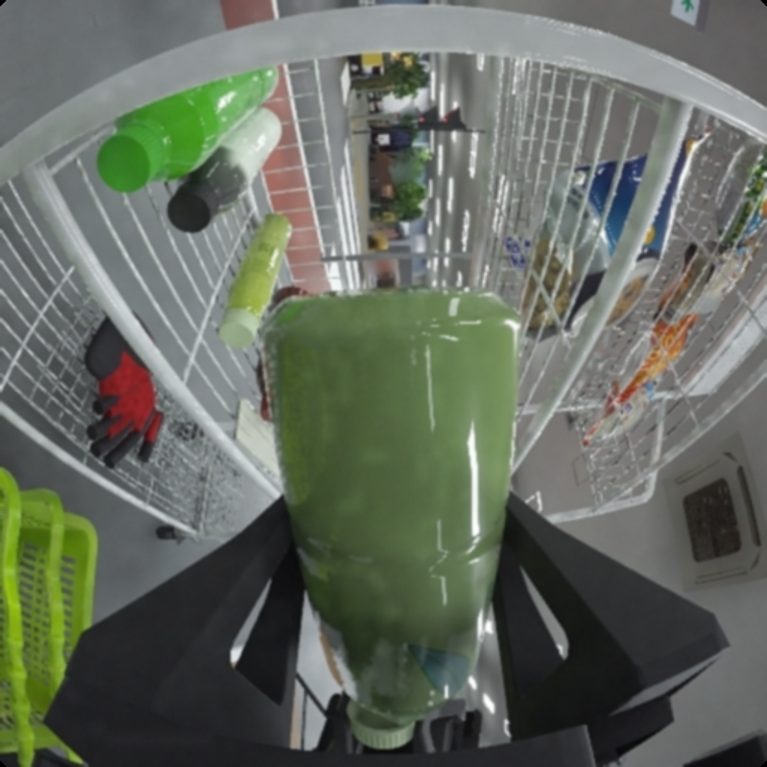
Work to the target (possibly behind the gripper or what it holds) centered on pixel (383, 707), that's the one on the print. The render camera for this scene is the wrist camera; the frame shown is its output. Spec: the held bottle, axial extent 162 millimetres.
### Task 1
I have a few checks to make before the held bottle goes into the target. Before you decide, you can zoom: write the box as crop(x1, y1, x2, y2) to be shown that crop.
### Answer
crop(260, 517, 510, 767)
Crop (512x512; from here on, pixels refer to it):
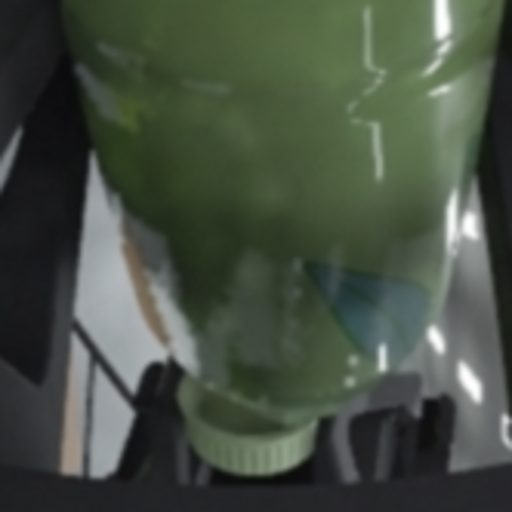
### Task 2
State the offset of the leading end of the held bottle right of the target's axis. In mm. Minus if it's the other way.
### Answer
9
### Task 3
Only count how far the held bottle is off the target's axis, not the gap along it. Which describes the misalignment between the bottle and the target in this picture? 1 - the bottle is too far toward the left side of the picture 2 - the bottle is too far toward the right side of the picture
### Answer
2
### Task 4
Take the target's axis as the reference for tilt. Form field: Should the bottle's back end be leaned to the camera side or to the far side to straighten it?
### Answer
The back end should be leaned 15° to the far side.
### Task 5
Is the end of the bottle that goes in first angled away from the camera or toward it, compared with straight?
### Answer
away
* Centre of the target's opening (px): (252,389)
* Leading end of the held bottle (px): (294,373)
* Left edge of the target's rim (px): (186,391)
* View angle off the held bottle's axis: 25 deg
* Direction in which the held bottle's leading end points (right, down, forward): [0.05, 0.96, 0.28]
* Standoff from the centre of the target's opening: 6 mm
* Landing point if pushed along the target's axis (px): (295,389)
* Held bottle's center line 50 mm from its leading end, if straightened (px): (287,206)
